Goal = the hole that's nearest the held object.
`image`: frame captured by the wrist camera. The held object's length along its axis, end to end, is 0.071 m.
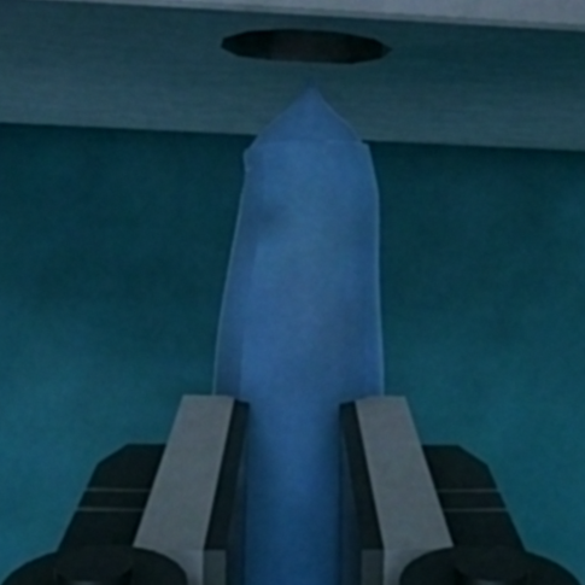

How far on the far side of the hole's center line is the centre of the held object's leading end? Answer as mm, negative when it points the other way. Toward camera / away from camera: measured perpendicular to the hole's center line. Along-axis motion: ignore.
-2.8
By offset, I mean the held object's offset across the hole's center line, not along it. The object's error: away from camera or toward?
Toward the camera.
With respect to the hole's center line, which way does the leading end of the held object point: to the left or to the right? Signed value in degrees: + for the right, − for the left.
0
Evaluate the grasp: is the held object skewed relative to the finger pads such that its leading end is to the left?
No
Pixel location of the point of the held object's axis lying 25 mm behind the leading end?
[300, 308]
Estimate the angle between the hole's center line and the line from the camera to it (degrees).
78 deg
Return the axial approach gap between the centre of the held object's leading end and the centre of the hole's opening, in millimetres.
3.5 mm
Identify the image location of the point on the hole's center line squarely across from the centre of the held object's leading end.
[305, 78]
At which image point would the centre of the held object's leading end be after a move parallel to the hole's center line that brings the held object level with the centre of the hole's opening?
[312, 43]
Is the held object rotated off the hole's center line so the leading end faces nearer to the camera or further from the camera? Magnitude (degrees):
Further, 3 deg
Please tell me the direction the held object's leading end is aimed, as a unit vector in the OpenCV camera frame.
[0.04, -0.97, 0.25]
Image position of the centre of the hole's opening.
[306, 48]
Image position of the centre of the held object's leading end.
[311, 74]
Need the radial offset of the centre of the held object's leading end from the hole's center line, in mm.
2.9 mm
